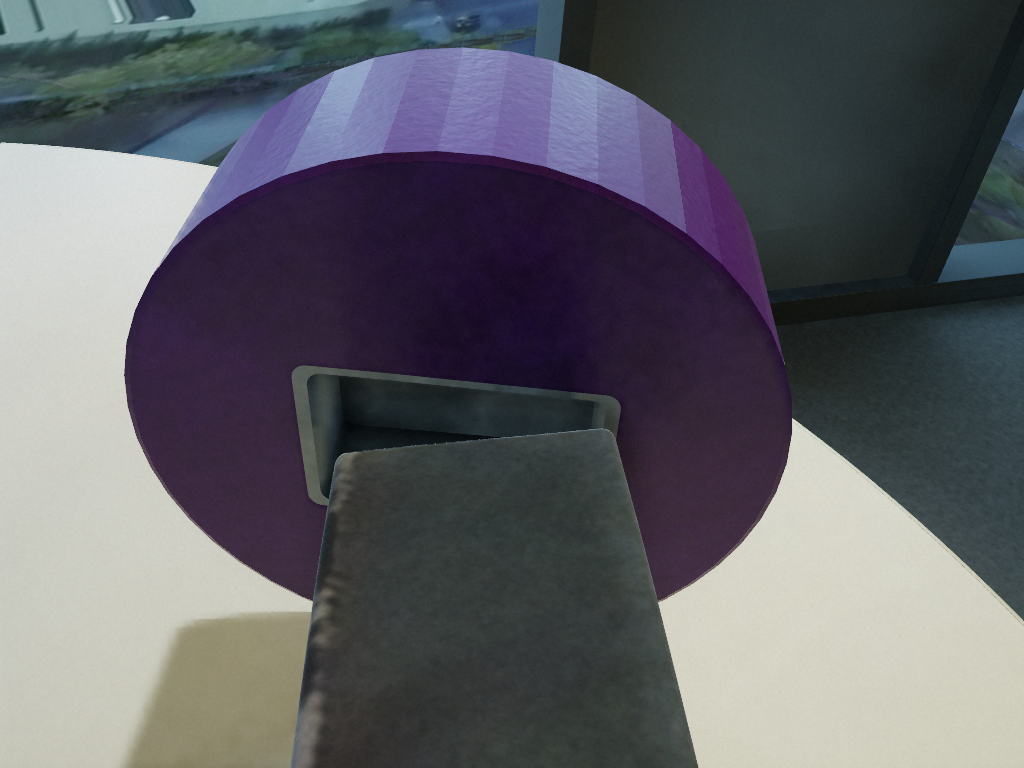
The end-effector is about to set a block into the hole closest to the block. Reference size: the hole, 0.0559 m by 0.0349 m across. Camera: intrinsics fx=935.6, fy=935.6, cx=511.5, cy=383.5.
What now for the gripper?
Swing the block's back end 6° to the left and 7° away from the viewer, pivoting on its leading end. Twist it 9° clockwise, as seen from its back end. Move the block 6.0 mm to the left and 2.8 mm away from the viewer. Then push it straight in.

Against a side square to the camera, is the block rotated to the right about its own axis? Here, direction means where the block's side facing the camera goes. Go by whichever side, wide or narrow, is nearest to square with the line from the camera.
no

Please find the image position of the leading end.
[482, 492]

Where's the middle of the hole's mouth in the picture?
[455, 452]

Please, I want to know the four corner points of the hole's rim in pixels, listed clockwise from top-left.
[305, 372], [609, 398], [588, 522], [320, 499]

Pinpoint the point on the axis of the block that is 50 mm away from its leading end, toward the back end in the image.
[493, 731]

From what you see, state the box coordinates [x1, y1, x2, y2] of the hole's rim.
[305, 372, 609, 522]

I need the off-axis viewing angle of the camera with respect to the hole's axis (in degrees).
46°

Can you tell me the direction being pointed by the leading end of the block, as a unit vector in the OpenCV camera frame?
[-0.06, -0.57, 0.82]

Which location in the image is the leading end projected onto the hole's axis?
[448, 498]

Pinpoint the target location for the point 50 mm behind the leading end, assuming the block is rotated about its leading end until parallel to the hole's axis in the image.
[452, 752]

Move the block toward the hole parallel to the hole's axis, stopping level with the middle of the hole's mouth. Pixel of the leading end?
[487, 446]
